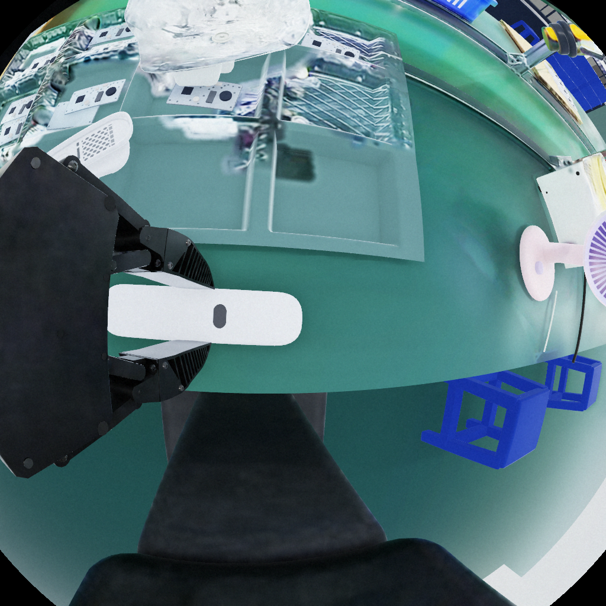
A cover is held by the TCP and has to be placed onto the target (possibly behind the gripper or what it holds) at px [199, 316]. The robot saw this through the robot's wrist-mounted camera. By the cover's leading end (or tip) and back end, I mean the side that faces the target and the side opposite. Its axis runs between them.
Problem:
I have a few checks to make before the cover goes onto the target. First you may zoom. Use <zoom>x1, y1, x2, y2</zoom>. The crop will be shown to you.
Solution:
<zoom>60, 120, 380, 440</zoom>
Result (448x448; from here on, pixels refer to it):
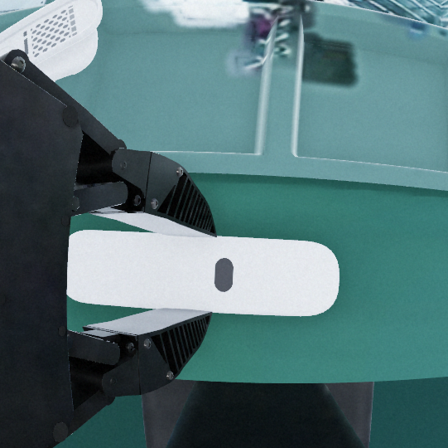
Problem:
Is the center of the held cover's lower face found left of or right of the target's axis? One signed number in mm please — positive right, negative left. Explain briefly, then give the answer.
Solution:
Leading end at x=190, y=272, target at x=195, y=275
Gap along the axis ≈ 2.2 mm
Pushed straight on, it lands at x=191, y=272
Its miss has a component of 4.5 px left
Scale that way ≈ 1.87 px/mm
Offset = 4.5 / 1.87 = 2.4 mm
So: -2.4
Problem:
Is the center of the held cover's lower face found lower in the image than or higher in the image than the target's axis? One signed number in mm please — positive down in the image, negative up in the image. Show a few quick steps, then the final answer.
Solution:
Leading end at x=190, y=272, target at x=195, y=275
Gap along the axis ≈ 2.2 mm
Pushed straight on, it lands at x=191, y=272
Its miss has a component of 2.8 px up in the image
Scale that way ≈ 1.94 px/mm
Offset = 2.8 / 1.94 = 1.4 mm
So: -1.4
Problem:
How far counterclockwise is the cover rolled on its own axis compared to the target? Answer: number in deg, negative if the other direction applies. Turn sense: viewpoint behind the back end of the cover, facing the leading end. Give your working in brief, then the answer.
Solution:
Across its leading end, its midline runs from x=189, y=310 to x=192, y=235
Matched to the target, that would run from x=189, y=310 to x=192, y=235
So it's rolled about 0°
So: 0
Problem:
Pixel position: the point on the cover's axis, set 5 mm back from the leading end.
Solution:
x=188, y=273
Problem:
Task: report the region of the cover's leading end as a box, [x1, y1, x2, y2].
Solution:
[61, 230, 337, 315]
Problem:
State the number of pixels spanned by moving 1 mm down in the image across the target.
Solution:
1.9
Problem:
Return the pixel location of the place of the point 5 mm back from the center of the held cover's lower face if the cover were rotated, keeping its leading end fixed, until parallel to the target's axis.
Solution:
x=189, y=273
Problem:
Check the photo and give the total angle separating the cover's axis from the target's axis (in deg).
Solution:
2
